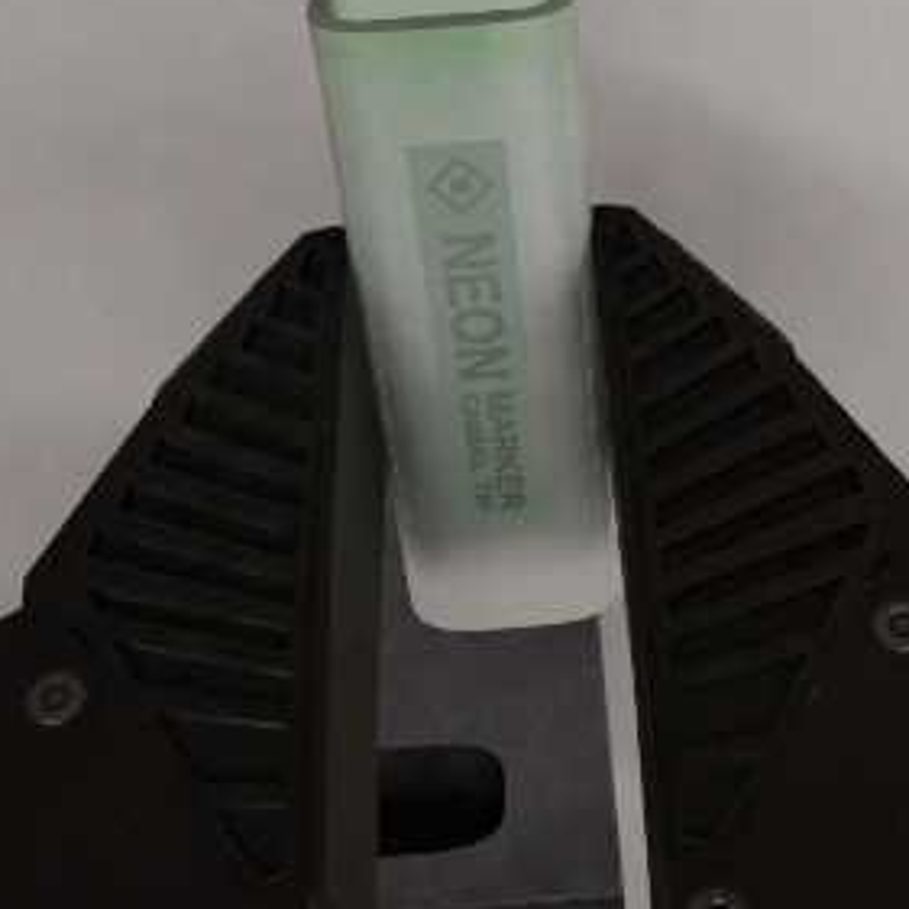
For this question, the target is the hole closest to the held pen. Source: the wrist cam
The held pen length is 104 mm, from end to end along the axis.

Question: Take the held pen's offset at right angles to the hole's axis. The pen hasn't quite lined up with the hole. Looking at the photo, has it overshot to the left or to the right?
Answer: It has overshot to the right.
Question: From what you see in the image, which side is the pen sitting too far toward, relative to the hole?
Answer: The right
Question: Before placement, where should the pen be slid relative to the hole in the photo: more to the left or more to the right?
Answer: It should be slid more to the left.
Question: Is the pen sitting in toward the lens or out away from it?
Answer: out
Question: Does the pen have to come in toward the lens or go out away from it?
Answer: in
